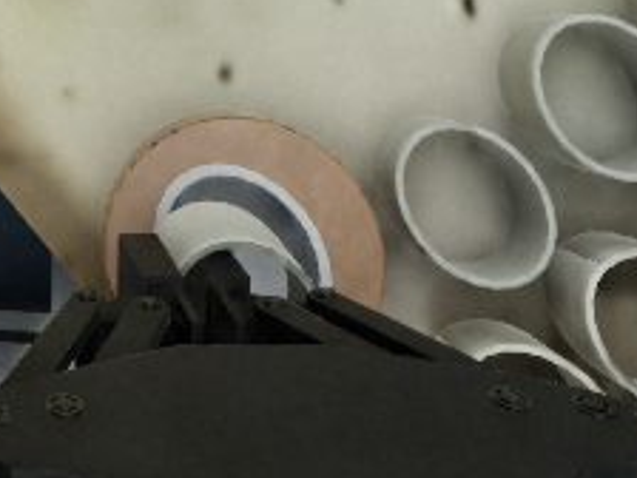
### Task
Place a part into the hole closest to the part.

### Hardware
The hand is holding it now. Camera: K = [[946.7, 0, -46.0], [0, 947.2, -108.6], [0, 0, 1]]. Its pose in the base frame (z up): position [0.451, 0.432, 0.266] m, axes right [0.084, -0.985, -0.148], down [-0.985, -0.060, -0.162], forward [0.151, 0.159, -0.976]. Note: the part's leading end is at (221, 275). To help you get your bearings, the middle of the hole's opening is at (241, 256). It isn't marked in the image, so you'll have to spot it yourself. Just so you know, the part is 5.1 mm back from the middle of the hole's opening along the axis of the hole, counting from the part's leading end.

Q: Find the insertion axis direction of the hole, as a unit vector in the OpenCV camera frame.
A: [0.15, 0.16, 0.98]
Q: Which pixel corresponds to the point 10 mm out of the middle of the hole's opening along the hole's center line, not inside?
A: (249, 266)
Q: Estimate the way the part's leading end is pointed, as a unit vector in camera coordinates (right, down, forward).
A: [-0.02, -0.09, 1.00]
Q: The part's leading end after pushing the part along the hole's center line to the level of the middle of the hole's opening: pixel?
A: (218, 269)
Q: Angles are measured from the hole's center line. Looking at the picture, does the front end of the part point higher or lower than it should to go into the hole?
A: higher
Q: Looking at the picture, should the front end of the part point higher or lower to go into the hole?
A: lower
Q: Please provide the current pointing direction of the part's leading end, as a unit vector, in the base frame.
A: [0.24, 0.18, -0.95]
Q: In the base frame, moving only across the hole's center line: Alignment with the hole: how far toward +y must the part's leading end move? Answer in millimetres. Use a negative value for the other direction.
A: -4.7
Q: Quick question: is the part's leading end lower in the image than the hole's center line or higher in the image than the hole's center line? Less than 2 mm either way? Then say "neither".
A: lower
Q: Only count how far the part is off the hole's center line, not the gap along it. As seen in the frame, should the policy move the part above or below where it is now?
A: Above
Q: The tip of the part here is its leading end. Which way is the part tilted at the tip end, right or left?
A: Left
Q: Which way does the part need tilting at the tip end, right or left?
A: Right
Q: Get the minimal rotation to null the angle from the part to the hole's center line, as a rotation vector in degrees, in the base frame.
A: [-11, 14, 0]
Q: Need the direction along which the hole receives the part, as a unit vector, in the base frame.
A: [0.00, 0.00, -1.00]
